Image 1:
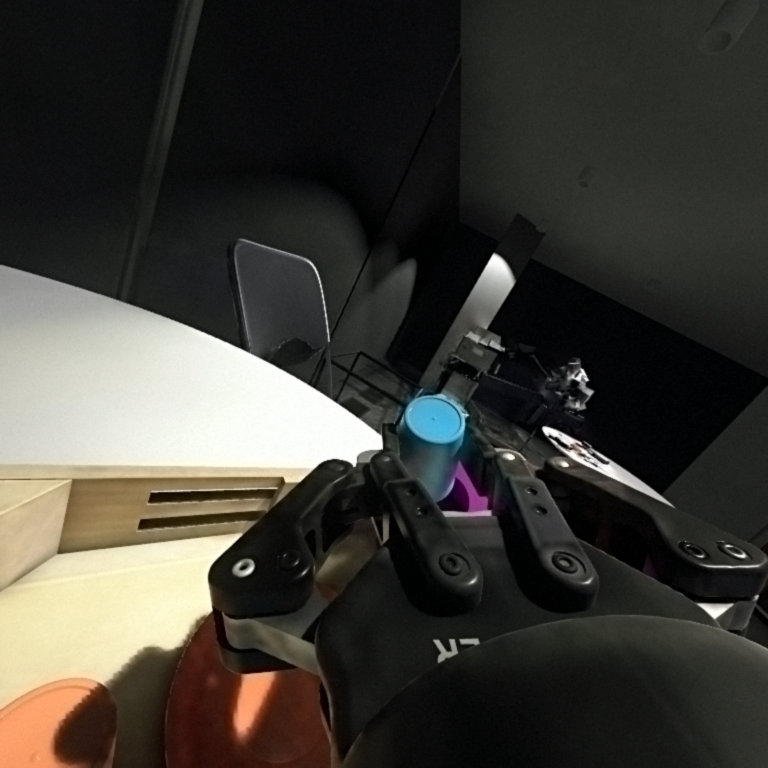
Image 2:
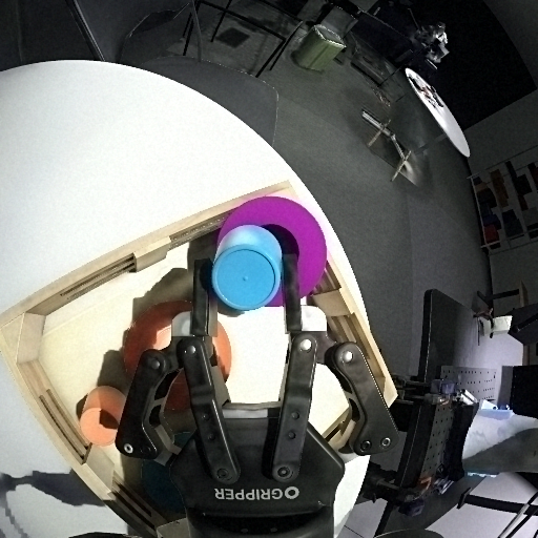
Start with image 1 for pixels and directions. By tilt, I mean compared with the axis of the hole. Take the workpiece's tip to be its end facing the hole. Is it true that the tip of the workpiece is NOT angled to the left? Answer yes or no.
no
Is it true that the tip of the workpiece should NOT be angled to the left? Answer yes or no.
yes
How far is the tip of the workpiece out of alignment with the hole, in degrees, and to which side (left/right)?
9 degrees, left
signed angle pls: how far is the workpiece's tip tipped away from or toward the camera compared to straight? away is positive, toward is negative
+2°
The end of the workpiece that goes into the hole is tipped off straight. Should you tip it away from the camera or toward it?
toward
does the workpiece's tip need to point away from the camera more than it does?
no
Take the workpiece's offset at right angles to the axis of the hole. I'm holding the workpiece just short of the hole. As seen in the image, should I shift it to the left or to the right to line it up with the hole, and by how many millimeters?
To the right, 9 mm
